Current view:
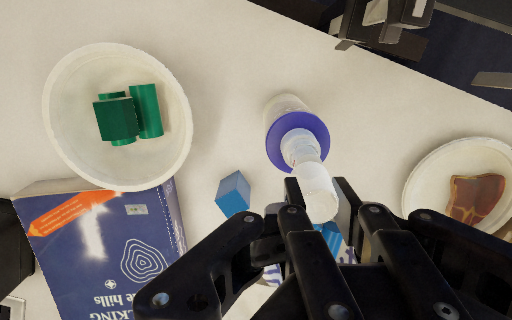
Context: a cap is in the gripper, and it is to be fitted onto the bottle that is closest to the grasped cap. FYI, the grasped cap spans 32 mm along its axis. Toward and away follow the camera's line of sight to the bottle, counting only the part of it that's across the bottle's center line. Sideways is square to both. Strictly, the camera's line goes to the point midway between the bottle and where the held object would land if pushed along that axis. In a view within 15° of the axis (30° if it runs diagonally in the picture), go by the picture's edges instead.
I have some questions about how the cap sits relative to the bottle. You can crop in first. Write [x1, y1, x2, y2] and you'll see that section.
[270, 130, 370, 230]
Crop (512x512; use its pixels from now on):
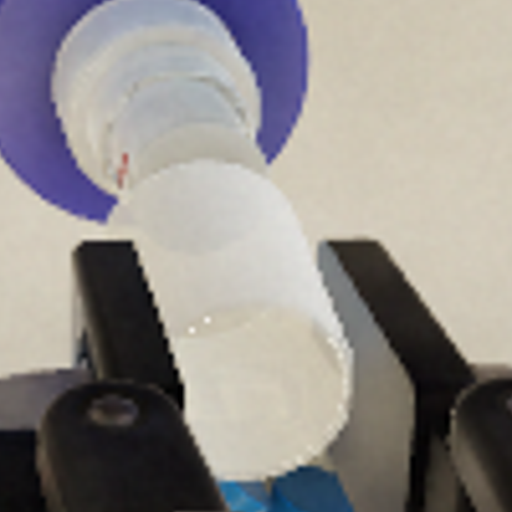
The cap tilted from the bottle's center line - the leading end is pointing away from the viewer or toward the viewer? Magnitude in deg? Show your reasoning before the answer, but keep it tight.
If it were straight, the cap would be seen about 24° from end-on
It's seen about 29° from end-on
Its back end leans 29 - 24 = 5° away from the viewer, so its leading end points toward the viewer
Final answer: 5° toward
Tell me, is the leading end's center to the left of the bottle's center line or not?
yes
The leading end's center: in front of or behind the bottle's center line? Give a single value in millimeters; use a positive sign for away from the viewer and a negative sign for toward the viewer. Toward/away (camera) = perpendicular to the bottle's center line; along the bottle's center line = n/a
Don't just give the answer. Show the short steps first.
Leading end at [199, 253], bottle at [199, 190]
Gap along the axis ≈ 2.0 mm
Pushed straight on, it lands at [196, 247]
Its miss has a component of 52.1 px away from the viewer
Scale that way ≈ 7.64 px/mm
Offset = 52.1 / 7.64 = 6.8 mm
Final answer: 6.8
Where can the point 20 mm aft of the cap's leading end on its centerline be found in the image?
[230, 338]
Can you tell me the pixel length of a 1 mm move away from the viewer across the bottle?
7.7
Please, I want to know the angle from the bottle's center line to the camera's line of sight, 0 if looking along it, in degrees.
22
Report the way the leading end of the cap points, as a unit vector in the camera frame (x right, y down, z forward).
[0.00, -0.40, 0.92]
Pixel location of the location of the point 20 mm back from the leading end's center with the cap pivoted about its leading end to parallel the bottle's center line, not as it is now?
[228, 325]
